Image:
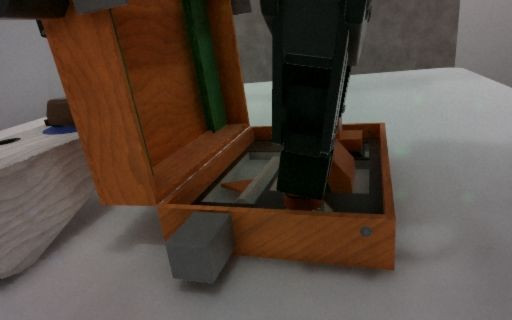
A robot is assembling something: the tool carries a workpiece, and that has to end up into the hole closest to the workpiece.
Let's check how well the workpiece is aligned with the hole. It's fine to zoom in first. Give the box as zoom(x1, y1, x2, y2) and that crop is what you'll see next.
zoom(260, 150, 360, 250)
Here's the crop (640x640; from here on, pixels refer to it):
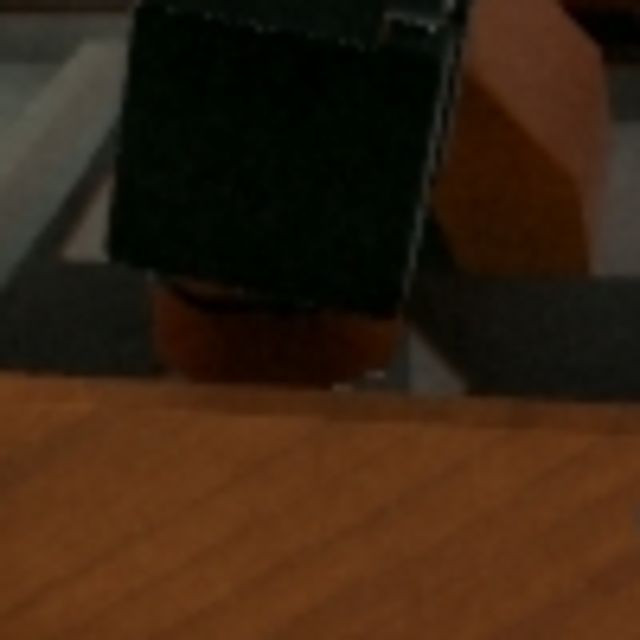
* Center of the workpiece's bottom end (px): [281, 347]
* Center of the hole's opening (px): [308, 377]
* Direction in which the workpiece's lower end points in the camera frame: [0.12, 0.94, 0.33]
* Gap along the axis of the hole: 1.0 mm
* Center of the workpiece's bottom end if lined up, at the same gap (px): [307, 363]
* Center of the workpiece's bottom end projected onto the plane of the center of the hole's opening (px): [282, 361]

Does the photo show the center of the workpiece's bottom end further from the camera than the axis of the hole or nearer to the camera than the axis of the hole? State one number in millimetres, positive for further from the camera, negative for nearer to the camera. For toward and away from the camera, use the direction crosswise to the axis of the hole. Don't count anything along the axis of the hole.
2.3

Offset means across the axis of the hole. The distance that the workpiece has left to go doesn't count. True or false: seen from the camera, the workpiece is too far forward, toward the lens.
False

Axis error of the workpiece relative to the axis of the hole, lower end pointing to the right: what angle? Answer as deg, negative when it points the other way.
0
